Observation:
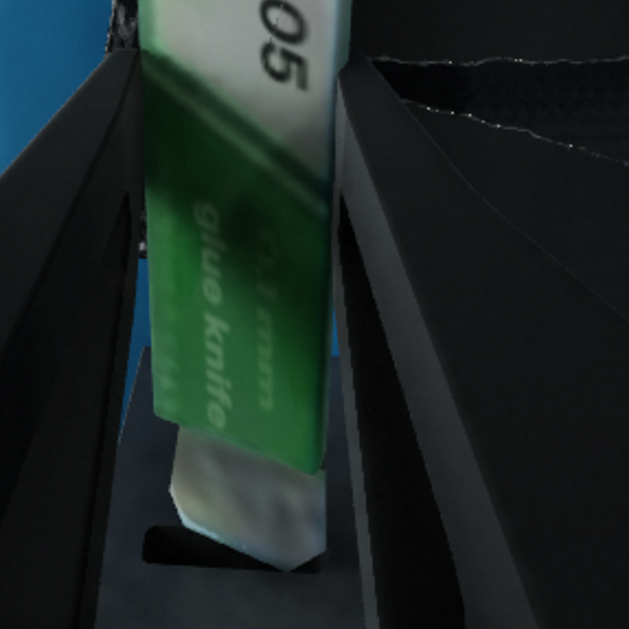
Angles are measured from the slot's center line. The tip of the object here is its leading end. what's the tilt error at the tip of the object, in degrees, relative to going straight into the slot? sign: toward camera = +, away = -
-14°

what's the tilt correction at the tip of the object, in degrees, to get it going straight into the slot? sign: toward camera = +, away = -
+14°

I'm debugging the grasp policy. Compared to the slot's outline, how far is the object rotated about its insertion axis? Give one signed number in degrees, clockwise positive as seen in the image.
16°

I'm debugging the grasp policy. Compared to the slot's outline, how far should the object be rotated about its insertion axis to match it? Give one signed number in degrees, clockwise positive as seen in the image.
-16°

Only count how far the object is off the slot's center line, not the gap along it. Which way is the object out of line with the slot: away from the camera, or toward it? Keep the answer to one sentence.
It is out of line toward the camera.

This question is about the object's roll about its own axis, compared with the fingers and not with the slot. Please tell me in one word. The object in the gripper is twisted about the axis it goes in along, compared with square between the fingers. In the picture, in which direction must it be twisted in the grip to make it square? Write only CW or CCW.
CCW

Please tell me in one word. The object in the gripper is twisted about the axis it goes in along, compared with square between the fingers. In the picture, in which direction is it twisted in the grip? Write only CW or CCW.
CW

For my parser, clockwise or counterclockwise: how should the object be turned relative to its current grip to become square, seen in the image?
counterclockwise
